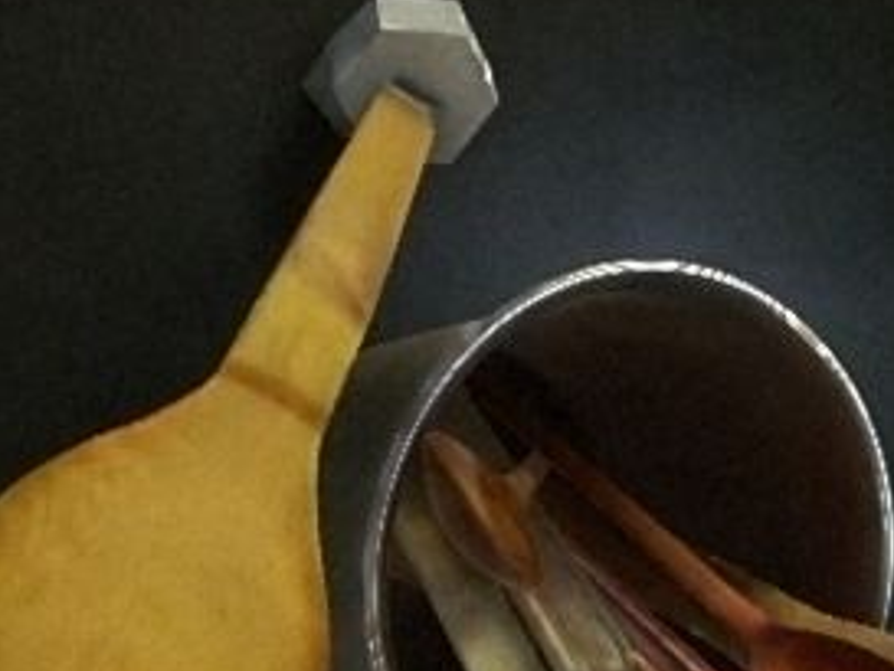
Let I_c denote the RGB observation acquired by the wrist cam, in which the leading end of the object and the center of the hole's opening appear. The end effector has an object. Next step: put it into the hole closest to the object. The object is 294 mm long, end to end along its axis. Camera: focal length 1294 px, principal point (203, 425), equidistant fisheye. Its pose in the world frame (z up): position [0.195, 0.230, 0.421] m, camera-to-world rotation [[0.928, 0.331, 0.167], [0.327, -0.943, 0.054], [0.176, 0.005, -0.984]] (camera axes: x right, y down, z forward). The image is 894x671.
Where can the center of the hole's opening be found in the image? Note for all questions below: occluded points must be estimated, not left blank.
(416, 97)
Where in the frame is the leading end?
(407, 110)
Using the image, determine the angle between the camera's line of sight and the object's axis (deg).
21°
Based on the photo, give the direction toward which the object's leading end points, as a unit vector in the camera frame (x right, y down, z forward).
[0.30, -0.53, 0.79]
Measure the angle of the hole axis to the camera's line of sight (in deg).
24°
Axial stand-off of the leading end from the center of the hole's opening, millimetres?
2.7 mm
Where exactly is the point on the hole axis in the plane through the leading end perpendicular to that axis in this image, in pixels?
(417, 101)
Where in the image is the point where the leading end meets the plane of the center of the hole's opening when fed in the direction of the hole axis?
(406, 106)
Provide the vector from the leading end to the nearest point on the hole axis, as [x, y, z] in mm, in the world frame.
[1.5, 2.9, 2.5]
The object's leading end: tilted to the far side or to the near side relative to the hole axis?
Far side
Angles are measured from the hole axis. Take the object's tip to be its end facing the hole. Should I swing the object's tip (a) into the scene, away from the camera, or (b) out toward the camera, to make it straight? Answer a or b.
b
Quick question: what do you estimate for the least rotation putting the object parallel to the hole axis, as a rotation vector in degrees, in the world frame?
[-1, 10, 9]
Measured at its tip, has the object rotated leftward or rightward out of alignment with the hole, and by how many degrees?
Rightward, 11°
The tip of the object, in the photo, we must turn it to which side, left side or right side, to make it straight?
left
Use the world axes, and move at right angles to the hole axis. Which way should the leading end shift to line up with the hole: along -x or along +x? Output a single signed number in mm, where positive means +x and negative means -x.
1.5
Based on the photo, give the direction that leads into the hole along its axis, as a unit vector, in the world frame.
[0.00, 0.65, -0.76]
